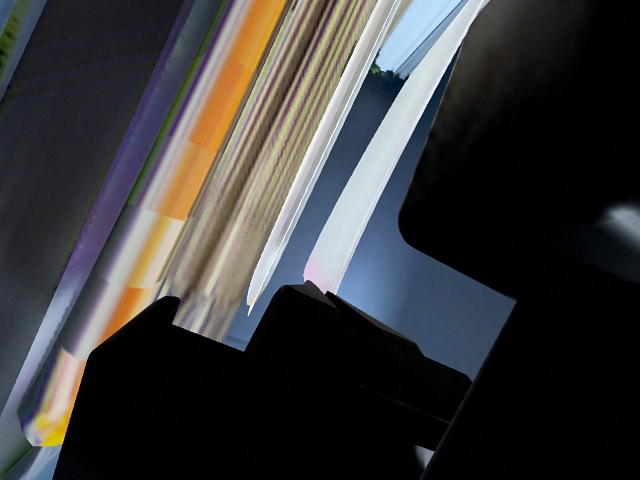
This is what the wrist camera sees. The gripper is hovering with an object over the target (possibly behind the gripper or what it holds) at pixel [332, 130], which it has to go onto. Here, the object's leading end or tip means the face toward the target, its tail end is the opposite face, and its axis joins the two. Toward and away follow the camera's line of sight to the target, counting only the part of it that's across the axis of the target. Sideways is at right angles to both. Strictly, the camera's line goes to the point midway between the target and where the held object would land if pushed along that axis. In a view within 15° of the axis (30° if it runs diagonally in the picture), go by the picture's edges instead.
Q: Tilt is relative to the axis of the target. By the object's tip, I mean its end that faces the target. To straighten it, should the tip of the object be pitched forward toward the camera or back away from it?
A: The tip should be pitched forward toward the camera.

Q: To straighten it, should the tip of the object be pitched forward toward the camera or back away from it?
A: The tip should be pitched forward toward the camera.

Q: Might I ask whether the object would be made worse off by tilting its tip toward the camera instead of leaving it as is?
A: No

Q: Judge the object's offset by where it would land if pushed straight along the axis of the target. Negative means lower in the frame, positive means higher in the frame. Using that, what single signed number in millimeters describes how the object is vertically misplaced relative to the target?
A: -13.3 mm

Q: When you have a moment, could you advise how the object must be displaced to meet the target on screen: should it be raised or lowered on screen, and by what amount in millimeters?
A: Raised, 13.3 mm
